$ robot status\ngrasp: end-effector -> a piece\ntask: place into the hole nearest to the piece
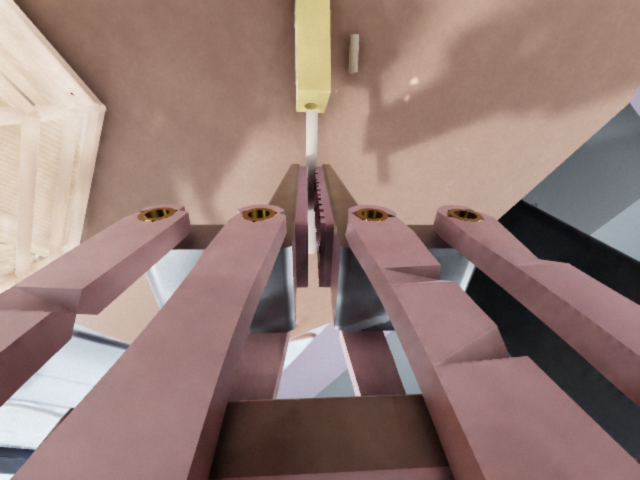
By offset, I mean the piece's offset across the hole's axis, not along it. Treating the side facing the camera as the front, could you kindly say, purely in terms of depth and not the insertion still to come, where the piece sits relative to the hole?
In front of it
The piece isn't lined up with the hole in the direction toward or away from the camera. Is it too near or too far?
Too near
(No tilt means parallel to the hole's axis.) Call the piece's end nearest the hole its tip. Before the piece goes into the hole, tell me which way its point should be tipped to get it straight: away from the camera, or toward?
Away
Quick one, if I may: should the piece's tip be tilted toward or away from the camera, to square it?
Away
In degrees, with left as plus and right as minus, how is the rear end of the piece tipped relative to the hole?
+2°
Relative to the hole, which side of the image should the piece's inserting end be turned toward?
Left
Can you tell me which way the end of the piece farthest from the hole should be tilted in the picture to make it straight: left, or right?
Right
